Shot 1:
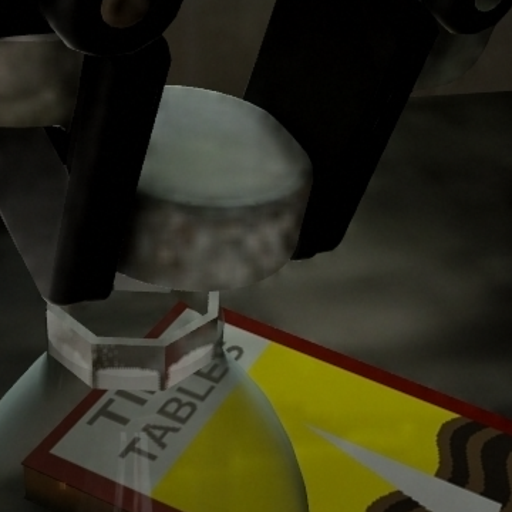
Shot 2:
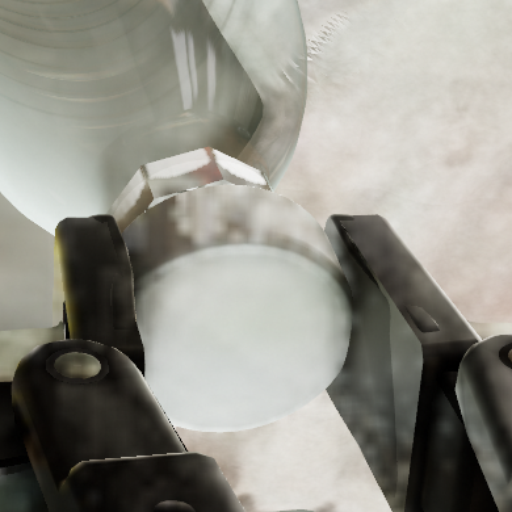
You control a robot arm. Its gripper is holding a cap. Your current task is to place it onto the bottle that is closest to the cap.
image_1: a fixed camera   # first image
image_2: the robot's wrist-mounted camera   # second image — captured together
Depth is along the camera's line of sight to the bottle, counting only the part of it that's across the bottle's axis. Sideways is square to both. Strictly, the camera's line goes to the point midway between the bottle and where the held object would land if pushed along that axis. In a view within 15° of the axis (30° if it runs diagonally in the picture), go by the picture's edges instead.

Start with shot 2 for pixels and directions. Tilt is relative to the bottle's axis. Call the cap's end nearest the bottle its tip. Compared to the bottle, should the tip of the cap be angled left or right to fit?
Left.

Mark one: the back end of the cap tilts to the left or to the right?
left

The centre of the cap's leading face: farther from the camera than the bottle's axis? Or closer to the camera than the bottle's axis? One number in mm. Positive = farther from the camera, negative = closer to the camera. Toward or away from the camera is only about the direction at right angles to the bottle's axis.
-8.0

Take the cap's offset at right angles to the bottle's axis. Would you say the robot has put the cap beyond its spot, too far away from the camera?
No

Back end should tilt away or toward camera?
away
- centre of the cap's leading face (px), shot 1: (184, 219)
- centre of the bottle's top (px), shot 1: (137, 290)
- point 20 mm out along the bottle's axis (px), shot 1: (138, 169)
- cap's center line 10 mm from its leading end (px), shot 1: (195, 153)
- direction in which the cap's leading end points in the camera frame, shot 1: [-0.26, 0.78, 0.57]
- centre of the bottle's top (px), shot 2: (202, 254)
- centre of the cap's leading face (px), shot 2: (216, 285)
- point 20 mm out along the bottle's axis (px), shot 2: (239, 349)
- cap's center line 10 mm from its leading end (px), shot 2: (230, 333)
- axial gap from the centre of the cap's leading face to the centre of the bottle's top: 16.2 mm
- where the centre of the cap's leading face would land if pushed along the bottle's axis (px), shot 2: (186, 211)
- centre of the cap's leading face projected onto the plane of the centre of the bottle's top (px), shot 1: (179, 315)
